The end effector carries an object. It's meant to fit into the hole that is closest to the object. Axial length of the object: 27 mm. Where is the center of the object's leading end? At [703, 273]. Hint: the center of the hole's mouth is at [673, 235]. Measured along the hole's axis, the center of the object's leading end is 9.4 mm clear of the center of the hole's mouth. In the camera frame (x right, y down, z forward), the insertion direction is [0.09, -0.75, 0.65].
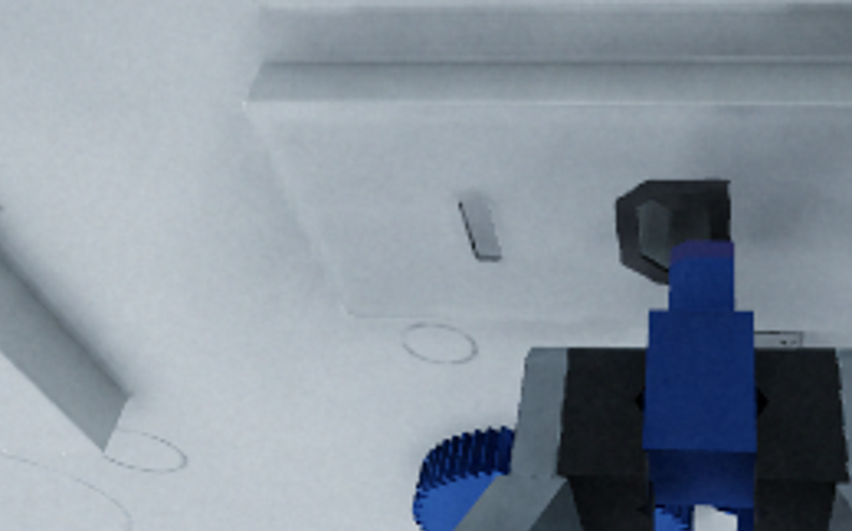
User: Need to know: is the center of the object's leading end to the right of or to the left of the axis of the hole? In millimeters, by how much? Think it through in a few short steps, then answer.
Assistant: Leading end at [703, 273], hole at [673, 235]
Gap along the axis ≈ 9.4 mm
Pushed straight in, it lands at [705, 216]
Its miss has a component of 30.4 px to the right
Scale that way ≈ 7.31 px/mm
Offset = 30.4 / 7.31 = 4.2 mm
Answer: 4.2 mm right

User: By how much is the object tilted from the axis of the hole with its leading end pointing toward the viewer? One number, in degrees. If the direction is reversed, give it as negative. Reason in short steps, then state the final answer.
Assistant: If it were straight, the object would be seen about 55° from end-on
It's seen about 62° from end-on
Its back end leans 62 - 55 = 7° away from the viewer, so its leading end points toward the viewer
Answer: +7

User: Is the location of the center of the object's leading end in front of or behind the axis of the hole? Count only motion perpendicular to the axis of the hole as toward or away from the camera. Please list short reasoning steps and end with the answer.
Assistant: Leading end at [703, 273], hole at [673, 235]
Gap along the axis ≈ 9.4 mm
Pushed straight in, it lands at [705, 216]
Its miss has a component of 20.4 px toward the viewer
Scale that way ≈ 4.46 px/mm
Offset = 20.4 / 4.46 = 4.6 mm
Answer: In front
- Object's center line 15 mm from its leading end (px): [702, 383]
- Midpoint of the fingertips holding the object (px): [703, 361]
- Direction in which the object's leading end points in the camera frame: [0.07, -0.83, 0.56]
